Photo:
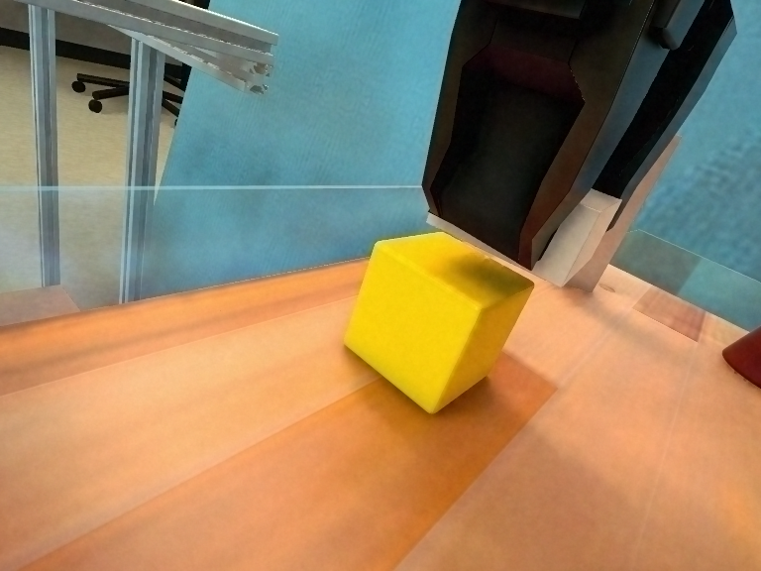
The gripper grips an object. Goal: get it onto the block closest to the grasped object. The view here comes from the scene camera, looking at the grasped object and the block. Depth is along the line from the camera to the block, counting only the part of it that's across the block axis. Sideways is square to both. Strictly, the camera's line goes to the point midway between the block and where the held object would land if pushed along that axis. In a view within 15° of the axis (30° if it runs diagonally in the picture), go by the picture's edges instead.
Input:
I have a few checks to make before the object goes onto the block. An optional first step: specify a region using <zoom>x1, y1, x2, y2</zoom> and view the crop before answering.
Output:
<zoom>300, 110, 740, 550</zoom>
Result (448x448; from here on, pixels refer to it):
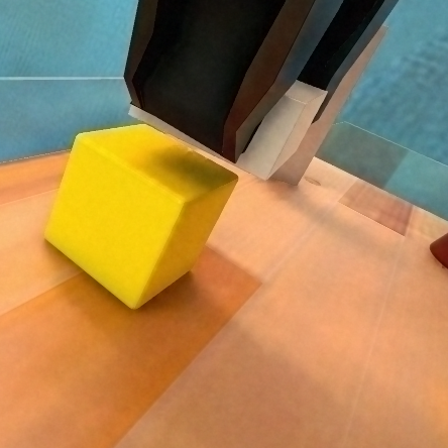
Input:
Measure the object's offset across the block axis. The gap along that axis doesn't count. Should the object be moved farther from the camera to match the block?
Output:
Yes
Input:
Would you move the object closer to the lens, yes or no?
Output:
No
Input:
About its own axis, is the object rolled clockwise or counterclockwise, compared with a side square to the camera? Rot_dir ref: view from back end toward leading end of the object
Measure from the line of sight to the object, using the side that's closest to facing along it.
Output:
Clockwise
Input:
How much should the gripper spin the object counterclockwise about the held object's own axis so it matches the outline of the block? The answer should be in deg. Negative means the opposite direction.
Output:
-5
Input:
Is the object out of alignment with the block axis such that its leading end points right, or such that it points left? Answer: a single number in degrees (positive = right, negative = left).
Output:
1
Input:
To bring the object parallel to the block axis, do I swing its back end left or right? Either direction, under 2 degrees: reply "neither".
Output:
neither
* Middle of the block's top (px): (161,154)
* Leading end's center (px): (216,134)
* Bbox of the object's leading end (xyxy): [127, 101, 295, 181]
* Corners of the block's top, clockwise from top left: (73,131), (144,121), (242,175), (187,202)
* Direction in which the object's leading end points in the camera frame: [-0.27, 0.86, 0.43]
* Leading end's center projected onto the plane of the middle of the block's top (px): (197,173)
